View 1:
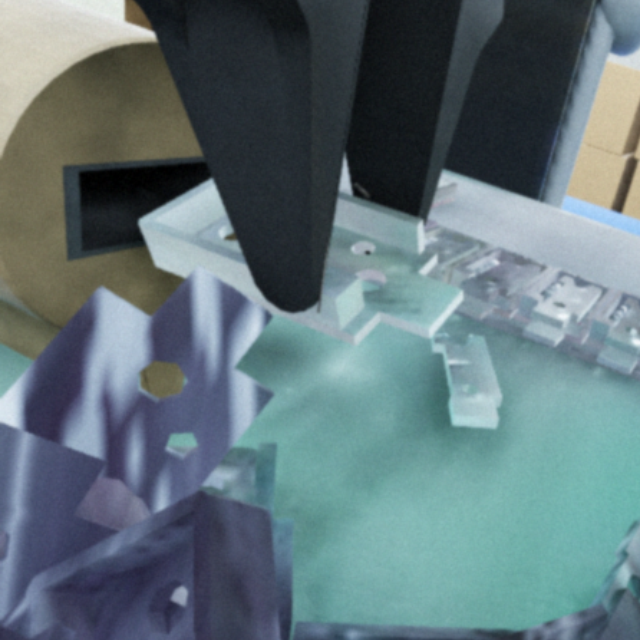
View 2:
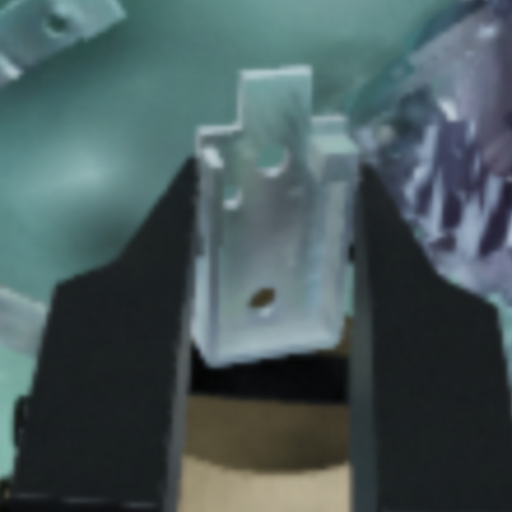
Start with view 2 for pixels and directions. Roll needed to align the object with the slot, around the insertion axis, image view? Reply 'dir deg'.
cw 20.4
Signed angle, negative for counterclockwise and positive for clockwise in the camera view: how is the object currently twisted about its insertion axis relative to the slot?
-20.4°
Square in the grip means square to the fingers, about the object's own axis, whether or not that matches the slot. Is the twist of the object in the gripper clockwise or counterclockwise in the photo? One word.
counterclockwise
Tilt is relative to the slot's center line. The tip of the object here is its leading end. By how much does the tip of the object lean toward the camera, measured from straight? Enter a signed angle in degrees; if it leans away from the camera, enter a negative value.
-2.4°
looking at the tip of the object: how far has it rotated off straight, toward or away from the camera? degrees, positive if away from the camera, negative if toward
+2.4°
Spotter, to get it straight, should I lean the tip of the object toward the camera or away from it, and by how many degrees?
Toward the camera, 2.4°
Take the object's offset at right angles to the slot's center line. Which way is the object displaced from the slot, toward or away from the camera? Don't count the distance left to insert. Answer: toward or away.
toward
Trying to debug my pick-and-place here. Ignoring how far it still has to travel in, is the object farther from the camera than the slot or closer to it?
Closer
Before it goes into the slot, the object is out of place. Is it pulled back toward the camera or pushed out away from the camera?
Pulled back
